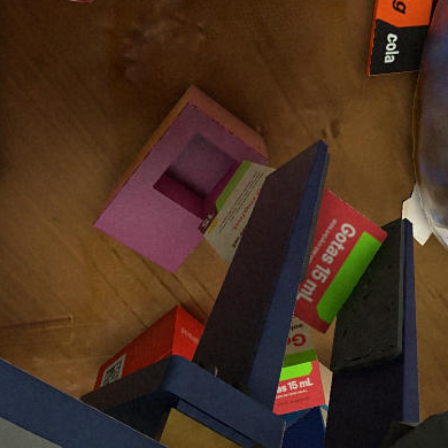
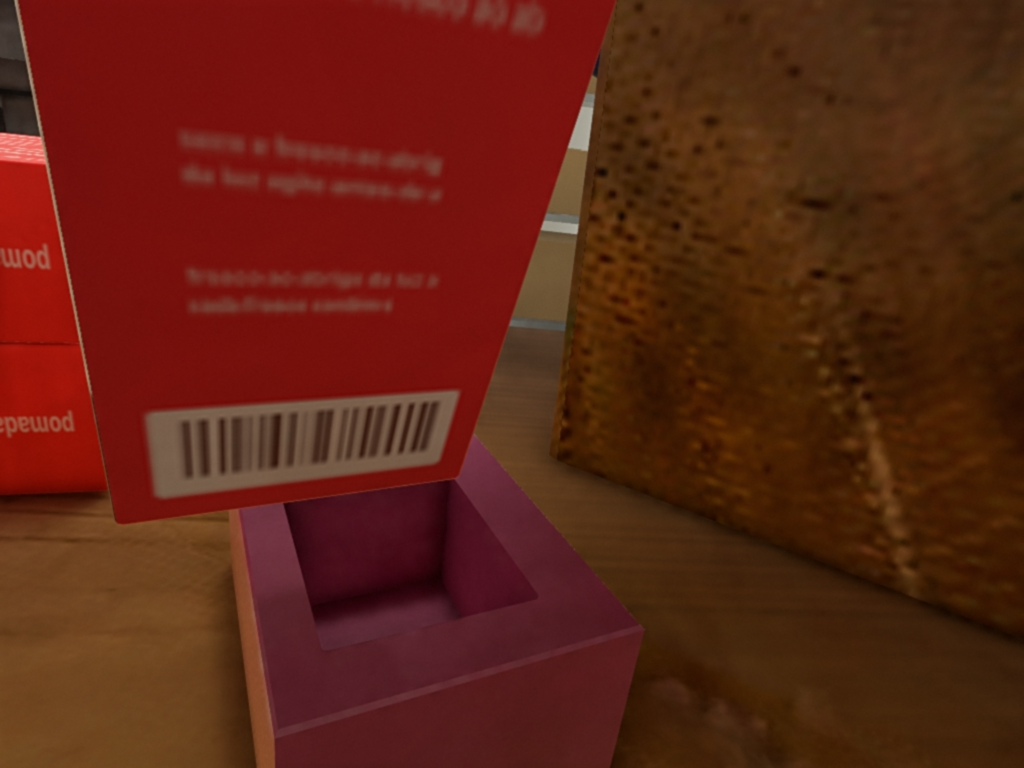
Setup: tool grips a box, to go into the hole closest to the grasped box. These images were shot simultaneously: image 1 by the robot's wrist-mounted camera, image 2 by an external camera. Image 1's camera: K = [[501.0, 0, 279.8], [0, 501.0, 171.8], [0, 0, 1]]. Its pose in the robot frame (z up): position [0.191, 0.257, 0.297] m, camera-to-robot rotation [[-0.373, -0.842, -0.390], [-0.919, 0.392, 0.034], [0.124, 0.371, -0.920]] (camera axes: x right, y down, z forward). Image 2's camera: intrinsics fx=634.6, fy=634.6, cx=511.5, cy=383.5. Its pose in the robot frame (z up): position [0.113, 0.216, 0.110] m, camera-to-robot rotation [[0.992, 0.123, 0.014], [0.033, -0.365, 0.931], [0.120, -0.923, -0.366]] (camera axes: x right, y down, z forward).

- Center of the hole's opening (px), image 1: (199, 177)
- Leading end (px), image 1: (248, 212)
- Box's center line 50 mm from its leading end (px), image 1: (281, 234)
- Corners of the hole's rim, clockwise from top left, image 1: (196, 131), (246, 167), (202, 220), (151, 187)
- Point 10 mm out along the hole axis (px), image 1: (199, 184)
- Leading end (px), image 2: (279, 373)
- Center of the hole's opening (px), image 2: (400, 543)
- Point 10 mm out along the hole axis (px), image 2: (403, 493)
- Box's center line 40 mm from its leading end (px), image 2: (300, 4)
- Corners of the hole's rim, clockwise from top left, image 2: (281, 496), (450, 473), (540, 598), (322, 651)
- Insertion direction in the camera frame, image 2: [-0.12, 0.92, 0.37]
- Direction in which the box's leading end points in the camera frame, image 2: [-0.27, 0.74, 0.61]
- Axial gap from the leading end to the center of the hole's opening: 38 mm
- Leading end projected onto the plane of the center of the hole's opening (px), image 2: (283, 619)
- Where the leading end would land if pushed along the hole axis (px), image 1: (243, 181)
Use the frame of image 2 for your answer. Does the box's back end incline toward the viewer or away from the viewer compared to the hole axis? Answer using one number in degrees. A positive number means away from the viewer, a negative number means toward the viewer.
-19
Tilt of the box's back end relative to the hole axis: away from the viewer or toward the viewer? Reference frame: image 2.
Toward
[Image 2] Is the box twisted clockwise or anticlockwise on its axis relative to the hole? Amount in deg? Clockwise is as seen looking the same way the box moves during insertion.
Anticlockwise, 1°
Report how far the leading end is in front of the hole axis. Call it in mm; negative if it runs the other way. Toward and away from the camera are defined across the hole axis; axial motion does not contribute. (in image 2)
17
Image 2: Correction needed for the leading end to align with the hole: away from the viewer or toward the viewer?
Away
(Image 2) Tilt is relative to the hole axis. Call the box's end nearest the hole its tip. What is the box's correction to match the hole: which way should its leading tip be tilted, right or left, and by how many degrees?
Right, 5 degrees
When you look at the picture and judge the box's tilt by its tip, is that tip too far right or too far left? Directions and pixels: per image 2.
The tip is too far left.
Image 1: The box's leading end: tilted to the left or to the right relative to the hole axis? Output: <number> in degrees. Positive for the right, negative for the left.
-12
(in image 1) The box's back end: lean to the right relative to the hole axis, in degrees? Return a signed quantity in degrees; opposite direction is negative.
12
